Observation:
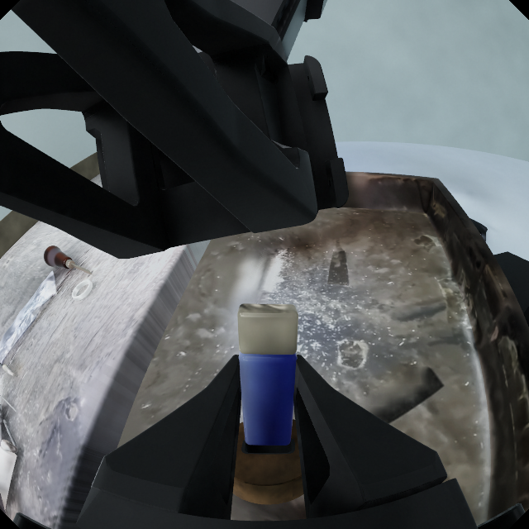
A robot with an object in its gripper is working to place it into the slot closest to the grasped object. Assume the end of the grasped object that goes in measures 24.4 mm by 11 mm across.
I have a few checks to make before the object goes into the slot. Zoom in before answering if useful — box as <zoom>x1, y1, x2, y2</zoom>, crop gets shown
<zoom>160, 240, 410, 490</zoom>
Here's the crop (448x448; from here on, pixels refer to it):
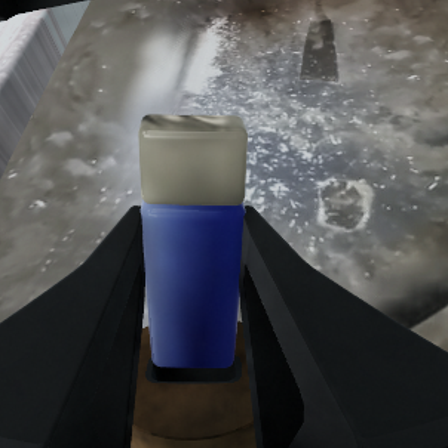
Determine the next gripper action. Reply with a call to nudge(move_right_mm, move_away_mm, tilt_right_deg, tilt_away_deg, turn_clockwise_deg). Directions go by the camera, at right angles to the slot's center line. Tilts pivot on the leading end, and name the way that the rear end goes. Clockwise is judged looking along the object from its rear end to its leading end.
nudge(0.0, -3.1, -4, 9, 3)
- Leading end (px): (192, 358)
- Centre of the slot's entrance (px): (193, 369)
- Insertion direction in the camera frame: [0.07, 1.00, 0.05]
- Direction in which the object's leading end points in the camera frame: [-0.01, 0.98, 0.20]
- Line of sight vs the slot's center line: 45°
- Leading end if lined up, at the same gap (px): (193, 364)
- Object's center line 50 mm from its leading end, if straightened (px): (179, 218)
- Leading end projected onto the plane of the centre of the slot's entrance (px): (193, 362)
